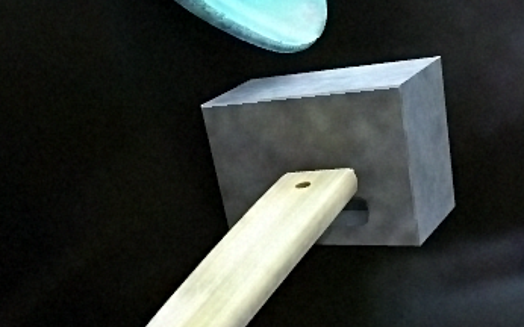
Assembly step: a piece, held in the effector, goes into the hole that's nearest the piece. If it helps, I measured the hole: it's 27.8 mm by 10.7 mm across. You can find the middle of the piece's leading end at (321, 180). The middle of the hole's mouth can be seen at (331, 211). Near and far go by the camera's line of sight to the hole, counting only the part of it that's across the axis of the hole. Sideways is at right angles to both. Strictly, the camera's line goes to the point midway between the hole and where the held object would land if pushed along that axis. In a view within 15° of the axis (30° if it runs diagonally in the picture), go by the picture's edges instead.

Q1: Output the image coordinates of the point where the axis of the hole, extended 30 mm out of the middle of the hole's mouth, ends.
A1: (291, 246)
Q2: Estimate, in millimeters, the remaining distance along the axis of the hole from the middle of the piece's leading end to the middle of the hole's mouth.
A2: 9 mm
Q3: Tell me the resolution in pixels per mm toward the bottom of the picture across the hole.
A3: 2.9
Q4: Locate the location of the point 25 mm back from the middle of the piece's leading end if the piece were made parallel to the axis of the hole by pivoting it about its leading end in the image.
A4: (285, 208)
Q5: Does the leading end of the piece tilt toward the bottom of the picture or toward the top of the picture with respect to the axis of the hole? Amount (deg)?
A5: 7° up
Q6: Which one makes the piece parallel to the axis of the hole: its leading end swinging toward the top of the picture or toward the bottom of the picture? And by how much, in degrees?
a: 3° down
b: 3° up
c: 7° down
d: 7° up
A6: c
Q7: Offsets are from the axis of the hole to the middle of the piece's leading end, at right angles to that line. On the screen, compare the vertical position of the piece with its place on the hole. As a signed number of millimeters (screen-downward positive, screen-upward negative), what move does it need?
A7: +10 mm
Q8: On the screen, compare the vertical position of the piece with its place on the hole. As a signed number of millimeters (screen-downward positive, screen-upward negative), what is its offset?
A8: -10 mm
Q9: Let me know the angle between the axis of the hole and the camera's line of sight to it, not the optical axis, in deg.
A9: 34
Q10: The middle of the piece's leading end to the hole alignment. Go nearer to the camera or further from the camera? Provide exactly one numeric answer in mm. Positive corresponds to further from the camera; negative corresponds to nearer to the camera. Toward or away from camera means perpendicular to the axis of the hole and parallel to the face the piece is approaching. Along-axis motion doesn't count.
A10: 10
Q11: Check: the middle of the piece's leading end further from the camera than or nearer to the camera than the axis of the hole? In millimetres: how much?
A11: 10 mm nearer
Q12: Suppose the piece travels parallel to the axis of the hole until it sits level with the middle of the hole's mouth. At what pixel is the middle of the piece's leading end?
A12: (332, 171)
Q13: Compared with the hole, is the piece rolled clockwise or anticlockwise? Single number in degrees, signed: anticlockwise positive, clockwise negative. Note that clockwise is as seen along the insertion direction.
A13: 1
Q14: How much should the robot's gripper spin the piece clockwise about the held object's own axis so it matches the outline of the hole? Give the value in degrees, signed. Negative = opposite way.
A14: 1
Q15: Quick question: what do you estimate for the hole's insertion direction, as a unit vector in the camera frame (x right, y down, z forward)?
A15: [0.53, -0.48, 0.70]
